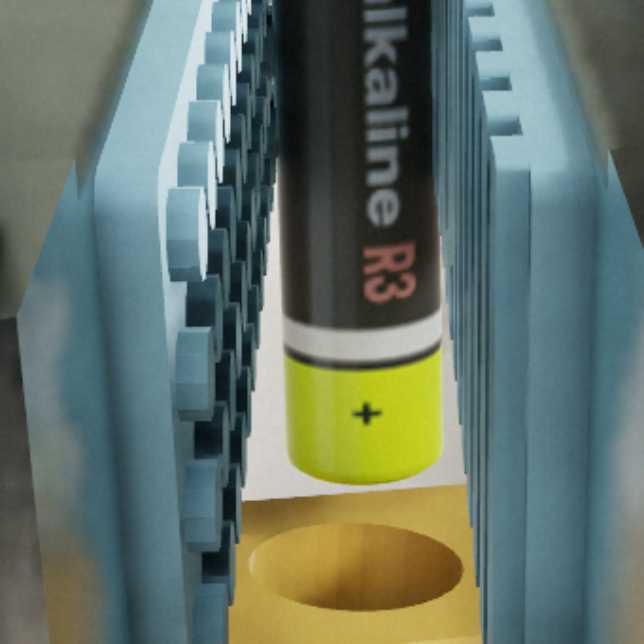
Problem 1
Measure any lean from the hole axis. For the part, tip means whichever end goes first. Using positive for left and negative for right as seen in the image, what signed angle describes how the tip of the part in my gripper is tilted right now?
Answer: -3°

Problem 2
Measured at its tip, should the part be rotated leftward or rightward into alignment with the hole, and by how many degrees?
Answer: Leftward, 3°

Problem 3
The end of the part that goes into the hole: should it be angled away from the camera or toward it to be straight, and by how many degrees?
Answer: Toward the camera, 2°

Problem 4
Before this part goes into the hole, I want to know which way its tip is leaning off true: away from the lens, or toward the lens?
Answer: Away from the lens

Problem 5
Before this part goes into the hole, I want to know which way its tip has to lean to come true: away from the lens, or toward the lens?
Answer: Toward the lens

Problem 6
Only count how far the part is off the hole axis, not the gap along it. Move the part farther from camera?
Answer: No
